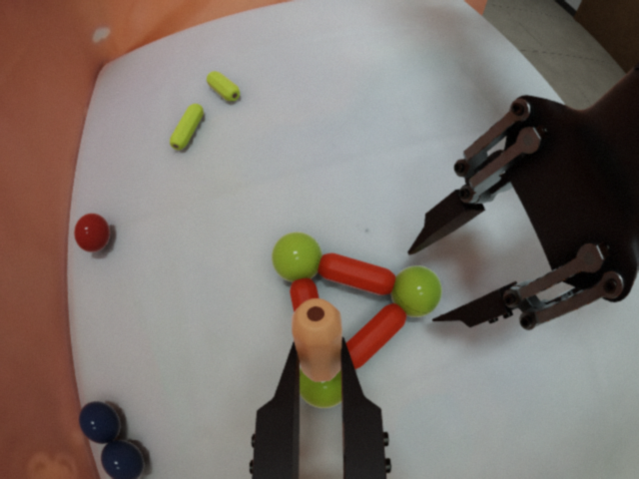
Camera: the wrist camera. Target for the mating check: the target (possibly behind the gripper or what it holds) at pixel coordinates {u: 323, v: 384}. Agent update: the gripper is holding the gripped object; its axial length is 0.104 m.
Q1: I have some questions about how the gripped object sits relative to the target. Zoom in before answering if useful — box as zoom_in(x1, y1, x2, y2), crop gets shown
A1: zoom_in(270, 350, 370, 450)
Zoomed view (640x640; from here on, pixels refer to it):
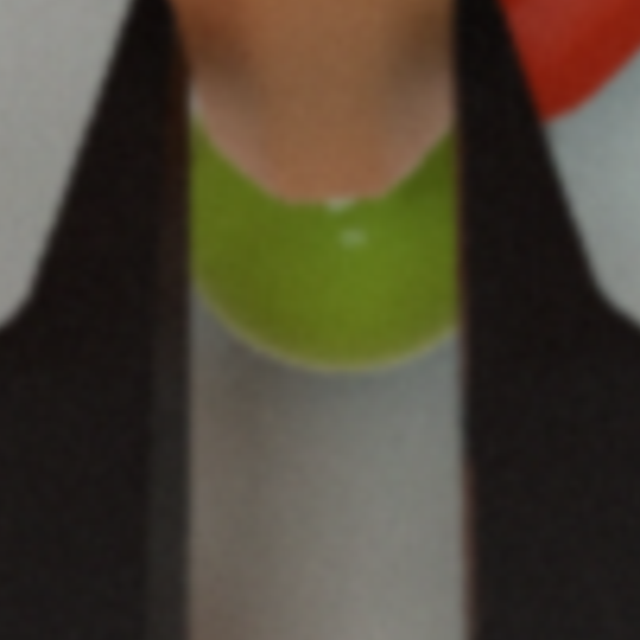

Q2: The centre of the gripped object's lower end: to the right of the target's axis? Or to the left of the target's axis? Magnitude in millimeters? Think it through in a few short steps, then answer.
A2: Leading end at (342, 227), target at (340, 216)
Gap along the axis ≈ 8.2 mm
Pushed straight on, it lands at (344, 218)
Its miss has a component of 4.7 px to the right
Scale that way ≈ 11.15 px/mm
Offset = 4.7 / 11.15 = 0.4 mm
Final answer: Right, 0.4 mm

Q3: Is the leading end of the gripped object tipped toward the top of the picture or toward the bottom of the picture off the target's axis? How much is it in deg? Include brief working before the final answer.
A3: Leading end at (342, 227)
30 mm back along its center line: (327, 100)
If it were straight, that would be at (332, 270)
The difference has a component of 167.1 px toward the top of the picture
At about 13.56 px/mm, that's 167.1 / 13.56 = 12.3 mm
Its tail end leans asin(12.3 / 30) = 24° that way, so its leading end points toward the bottom of the picture
Final answer: Down, 24°

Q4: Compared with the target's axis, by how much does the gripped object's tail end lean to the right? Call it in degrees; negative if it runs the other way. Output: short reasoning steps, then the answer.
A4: Leading end at (342, 227)
30 mm back along its center line: (327, 100)
If it were straight, that would be at (332, 270)
The difference has a component of 6.0 px to the left
At about 13.92 px/mm, that's 6.0 / 13.92 = 0.4 mm
Its tail end leans asin(0.4 / 30) = 1° that way, so its leading end points to the right
Final answer: -1

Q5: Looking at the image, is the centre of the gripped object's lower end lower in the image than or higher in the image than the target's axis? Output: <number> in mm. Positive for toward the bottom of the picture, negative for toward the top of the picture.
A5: 0.2

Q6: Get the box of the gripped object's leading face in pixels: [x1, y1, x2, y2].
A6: [173, 74, 512, 388]

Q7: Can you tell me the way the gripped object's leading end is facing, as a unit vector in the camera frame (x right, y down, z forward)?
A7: [0.05, 0.71, 0.71]

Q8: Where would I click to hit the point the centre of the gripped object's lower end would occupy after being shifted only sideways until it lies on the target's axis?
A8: (337, 225)
